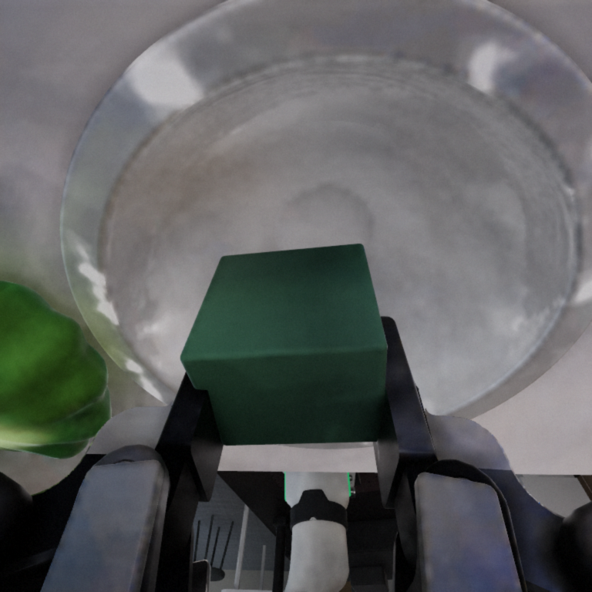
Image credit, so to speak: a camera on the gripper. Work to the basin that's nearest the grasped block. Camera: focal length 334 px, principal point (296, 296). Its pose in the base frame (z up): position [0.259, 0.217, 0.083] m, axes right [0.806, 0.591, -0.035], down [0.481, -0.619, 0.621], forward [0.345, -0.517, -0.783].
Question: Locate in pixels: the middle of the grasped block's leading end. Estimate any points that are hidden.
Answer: (297, 295)
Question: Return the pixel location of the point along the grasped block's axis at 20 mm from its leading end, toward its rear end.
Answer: (294, 347)
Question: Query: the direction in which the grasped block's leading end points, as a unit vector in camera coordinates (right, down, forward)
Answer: [0.04, -0.62, 0.79]
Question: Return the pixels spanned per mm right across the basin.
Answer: 3.1
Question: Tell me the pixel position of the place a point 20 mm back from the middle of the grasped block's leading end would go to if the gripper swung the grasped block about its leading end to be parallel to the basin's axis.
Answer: (295, 347)
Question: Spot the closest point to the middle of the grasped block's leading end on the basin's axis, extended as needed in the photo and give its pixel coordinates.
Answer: (329, 337)
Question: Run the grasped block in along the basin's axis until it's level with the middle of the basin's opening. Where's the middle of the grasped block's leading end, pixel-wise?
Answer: (298, 283)
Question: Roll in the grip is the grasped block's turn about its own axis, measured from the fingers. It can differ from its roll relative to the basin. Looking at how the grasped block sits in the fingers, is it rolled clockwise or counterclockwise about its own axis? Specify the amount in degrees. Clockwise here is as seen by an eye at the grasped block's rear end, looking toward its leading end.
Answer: 7° counterclockwise
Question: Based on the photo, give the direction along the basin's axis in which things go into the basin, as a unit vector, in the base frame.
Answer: [0.00, 0.00, -1.00]
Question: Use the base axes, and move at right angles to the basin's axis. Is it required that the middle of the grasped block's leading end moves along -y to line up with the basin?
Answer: Yes
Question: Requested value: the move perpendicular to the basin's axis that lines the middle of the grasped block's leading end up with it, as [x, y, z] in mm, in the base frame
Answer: [17.9, -7.2, 0.0]
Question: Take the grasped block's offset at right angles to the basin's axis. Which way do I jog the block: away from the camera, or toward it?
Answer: away
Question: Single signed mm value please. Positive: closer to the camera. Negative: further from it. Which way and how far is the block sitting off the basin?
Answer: 17
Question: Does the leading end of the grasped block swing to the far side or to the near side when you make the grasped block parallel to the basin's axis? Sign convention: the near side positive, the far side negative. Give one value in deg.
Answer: 0
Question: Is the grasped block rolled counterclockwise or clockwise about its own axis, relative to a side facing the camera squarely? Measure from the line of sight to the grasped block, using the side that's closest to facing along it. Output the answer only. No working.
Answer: Counterclockwise
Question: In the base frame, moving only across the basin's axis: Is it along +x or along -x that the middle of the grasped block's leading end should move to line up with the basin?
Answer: +x
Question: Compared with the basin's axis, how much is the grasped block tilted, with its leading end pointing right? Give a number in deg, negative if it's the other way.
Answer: 0
